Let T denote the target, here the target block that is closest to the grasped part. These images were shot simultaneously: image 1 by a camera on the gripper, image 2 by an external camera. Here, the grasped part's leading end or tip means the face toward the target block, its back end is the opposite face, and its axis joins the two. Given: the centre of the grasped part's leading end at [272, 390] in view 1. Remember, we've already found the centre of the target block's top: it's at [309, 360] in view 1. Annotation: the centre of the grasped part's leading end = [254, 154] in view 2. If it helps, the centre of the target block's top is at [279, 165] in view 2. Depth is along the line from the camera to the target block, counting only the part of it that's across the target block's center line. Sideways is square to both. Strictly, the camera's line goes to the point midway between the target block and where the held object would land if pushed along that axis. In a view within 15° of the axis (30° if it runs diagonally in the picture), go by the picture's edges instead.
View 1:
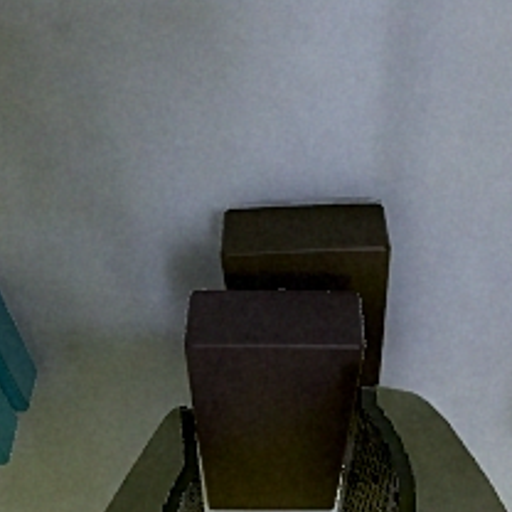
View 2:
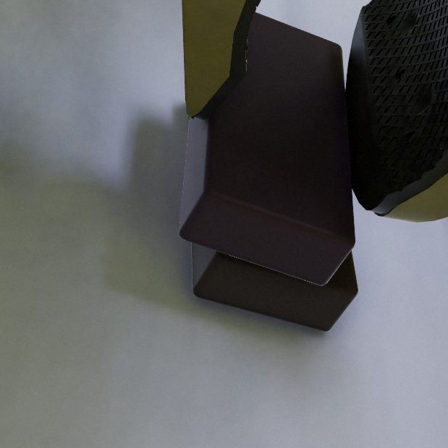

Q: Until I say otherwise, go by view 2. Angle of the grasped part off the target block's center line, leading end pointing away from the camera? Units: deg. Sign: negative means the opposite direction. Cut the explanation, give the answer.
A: 1

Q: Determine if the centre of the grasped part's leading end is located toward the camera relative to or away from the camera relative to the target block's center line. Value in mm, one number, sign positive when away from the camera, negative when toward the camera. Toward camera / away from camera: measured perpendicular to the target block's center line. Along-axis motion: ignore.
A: -7

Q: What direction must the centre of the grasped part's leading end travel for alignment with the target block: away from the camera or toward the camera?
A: away

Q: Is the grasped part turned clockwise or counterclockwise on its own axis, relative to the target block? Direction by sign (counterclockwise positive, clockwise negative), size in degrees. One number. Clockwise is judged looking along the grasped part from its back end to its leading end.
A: -4

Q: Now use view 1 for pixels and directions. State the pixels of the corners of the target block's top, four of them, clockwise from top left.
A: [216, 252], [394, 245], [375, 440], [248, 444]

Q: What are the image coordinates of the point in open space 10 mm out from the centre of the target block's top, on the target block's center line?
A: [311, 400]

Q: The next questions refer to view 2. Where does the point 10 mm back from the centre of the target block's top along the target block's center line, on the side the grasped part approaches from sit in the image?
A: [300, 130]

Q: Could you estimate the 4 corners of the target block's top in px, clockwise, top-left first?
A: [207, 53], [328, 93], [363, 295], [216, 255]

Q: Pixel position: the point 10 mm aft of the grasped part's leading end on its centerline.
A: [276, 119]

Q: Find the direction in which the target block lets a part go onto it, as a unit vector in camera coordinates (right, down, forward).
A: [-0.40, 0.73, 0.56]

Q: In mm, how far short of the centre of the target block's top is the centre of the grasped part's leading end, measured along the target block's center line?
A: 4 mm

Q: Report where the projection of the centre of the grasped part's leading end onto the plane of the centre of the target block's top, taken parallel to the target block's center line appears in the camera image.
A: [246, 168]

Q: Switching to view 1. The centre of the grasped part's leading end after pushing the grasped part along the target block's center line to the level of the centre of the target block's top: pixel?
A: [272, 374]

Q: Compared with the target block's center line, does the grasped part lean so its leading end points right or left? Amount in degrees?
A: 0°
